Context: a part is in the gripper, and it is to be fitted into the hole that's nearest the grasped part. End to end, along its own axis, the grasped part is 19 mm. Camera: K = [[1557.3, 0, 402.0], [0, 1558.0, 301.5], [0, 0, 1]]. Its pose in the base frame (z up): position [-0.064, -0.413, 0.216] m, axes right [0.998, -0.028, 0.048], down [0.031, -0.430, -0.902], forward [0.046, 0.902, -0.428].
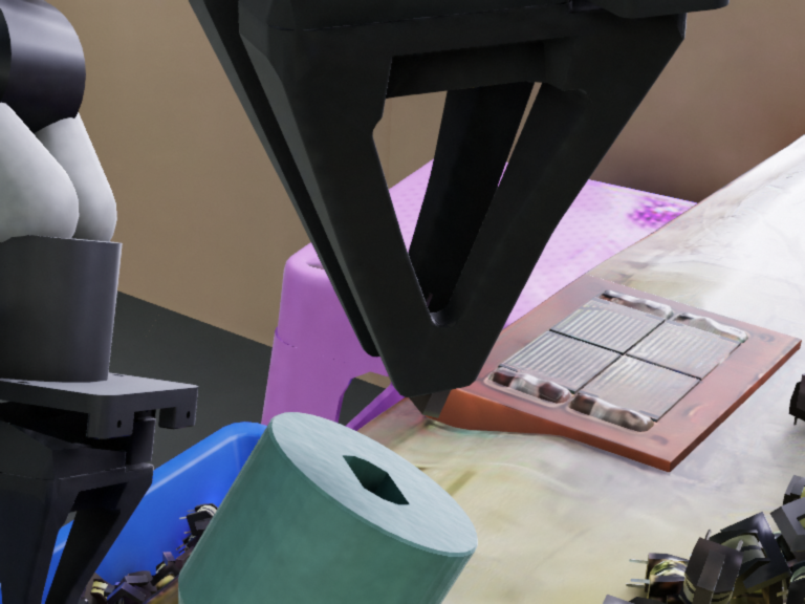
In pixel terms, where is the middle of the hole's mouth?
(375, 479)
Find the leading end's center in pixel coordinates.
(414, 396)
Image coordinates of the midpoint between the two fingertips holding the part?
(418, 370)
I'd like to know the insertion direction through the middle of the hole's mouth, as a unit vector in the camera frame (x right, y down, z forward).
[-0.51, 0.84, 0.20]
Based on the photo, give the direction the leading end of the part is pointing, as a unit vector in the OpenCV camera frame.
[-0.39, 0.88, 0.26]
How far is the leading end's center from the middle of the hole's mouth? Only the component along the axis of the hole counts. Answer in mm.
17.5 mm
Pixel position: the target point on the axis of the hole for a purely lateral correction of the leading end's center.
(423, 402)
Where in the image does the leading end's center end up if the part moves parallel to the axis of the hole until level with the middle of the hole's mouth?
(366, 474)
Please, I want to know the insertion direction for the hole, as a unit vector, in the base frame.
[-0.47, -0.17, -0.87]
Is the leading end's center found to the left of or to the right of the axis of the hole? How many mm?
2.0 mm left
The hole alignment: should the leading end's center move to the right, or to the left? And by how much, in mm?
2.0 mm right
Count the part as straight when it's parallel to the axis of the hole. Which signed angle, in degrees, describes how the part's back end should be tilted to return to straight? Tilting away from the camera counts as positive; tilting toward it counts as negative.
+4°
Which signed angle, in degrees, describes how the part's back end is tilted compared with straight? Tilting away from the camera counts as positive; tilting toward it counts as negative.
-4°
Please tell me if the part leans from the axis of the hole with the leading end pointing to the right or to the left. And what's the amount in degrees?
7 deg right
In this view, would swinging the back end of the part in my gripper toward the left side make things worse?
Yes
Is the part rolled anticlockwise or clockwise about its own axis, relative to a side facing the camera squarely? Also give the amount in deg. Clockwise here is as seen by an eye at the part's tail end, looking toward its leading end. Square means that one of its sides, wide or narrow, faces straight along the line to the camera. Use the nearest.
32 deg anticlockwise
